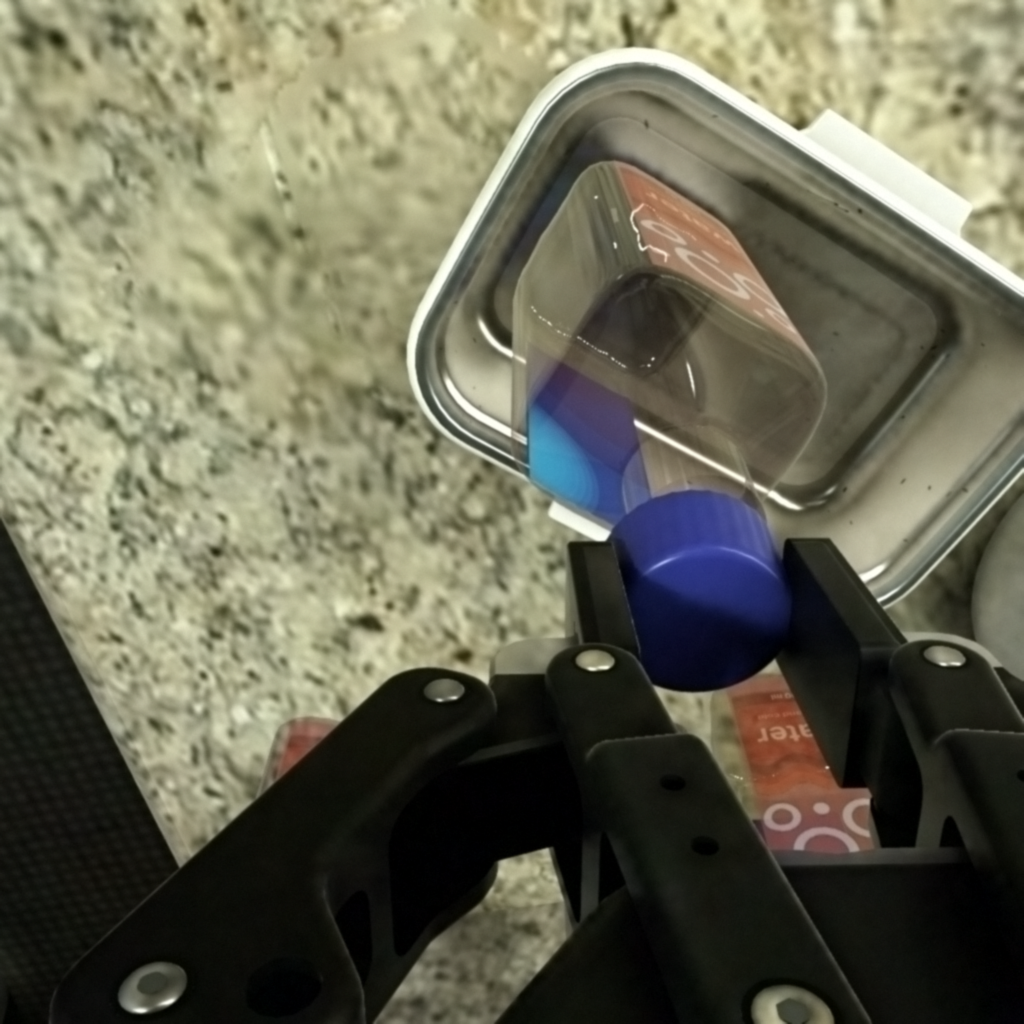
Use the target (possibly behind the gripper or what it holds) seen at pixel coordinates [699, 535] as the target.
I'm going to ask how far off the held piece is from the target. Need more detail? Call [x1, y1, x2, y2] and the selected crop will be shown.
[470, 390, 810, 730]
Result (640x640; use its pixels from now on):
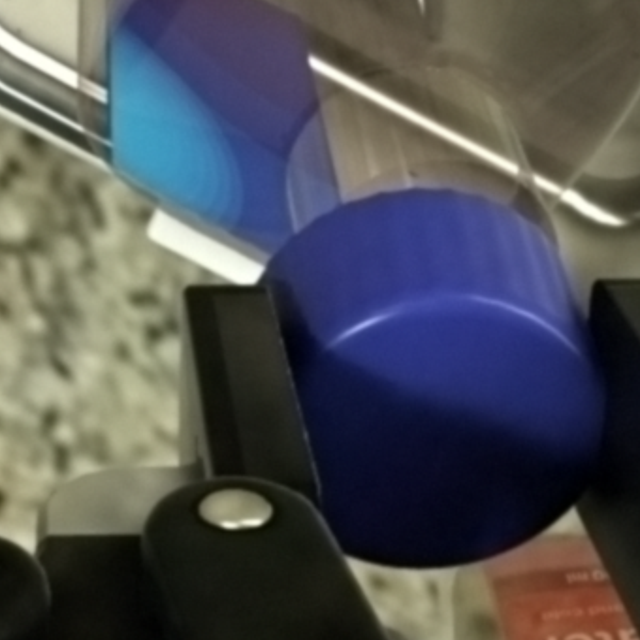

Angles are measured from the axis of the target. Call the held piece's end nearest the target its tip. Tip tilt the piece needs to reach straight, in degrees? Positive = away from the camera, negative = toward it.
+2°

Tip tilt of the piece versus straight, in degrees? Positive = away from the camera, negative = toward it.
-2°

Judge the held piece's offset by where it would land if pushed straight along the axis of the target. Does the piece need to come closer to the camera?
No.

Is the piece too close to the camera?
Yes.

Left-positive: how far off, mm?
3.7 mm

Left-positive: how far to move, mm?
-3.7 mm

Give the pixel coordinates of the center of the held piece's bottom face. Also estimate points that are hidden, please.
(408, 332)

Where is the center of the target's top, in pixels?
(432, 273)

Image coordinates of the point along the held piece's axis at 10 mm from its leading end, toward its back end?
(425, 397)

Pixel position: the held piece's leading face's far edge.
(444, 459)

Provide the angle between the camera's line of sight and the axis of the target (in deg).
32

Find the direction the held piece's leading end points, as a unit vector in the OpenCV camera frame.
[-0.01, -0.52, 0.85]

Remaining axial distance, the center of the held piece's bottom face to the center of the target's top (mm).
17.3 mm

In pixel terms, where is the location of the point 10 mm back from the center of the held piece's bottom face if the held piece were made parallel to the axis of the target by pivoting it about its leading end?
(424, 394)

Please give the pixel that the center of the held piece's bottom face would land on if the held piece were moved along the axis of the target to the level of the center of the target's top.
(384, 238)
